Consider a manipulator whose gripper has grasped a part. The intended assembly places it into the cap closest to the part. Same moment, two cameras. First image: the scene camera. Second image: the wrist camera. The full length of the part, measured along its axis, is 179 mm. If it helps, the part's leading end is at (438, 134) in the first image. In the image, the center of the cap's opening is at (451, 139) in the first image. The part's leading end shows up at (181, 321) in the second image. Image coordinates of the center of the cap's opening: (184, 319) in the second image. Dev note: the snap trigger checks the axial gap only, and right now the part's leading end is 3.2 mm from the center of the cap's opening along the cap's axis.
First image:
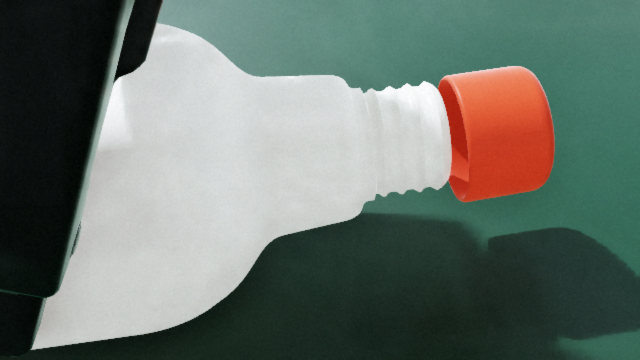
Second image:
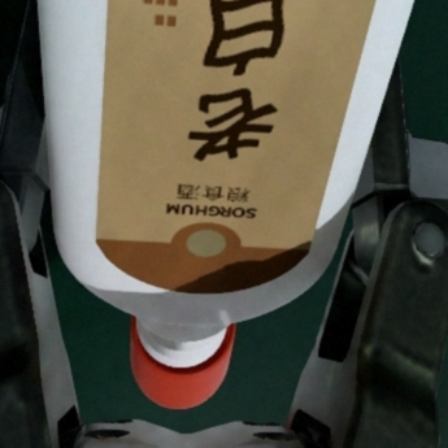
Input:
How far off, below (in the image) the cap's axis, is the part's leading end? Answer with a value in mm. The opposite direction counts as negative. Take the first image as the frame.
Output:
-2
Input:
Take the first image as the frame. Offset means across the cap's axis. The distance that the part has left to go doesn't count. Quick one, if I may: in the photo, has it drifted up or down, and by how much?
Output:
Up, 2 mm
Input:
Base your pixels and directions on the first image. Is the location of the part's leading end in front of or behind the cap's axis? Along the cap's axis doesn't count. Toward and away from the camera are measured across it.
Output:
In front
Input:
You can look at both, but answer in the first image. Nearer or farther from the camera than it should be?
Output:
nearer
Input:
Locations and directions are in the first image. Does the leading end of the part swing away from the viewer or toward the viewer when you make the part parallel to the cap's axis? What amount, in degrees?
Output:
1 deg toward
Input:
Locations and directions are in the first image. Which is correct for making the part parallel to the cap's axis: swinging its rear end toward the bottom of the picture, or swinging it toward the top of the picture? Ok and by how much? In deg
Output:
1 deg down
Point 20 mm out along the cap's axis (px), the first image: (365, 153)
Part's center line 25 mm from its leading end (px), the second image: (188, 266)
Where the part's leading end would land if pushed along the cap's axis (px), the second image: (181, 328)
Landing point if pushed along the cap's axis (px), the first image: (452, 132)
